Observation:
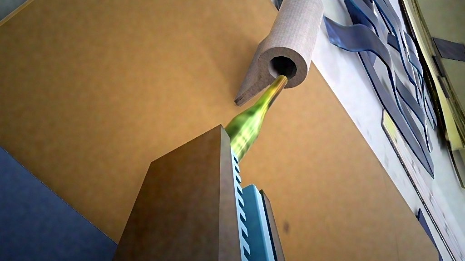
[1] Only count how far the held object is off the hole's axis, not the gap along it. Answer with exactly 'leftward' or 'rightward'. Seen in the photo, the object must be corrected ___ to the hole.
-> leftward

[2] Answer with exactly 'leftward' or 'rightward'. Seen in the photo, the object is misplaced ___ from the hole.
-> rightward

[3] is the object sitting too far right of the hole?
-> yes

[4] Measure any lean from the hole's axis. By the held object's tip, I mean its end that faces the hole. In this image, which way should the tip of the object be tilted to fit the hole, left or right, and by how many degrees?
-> Left, 12 degrees

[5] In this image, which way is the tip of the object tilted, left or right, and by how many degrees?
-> Right, 12 degrees

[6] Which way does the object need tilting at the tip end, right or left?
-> Left

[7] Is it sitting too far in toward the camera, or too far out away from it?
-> Too far in toward the camera

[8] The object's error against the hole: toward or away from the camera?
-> Toward

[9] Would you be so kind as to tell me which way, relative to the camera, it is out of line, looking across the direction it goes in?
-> Toward the camera

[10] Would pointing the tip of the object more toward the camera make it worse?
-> No

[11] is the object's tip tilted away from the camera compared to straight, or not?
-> yes

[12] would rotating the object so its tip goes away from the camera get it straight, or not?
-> no
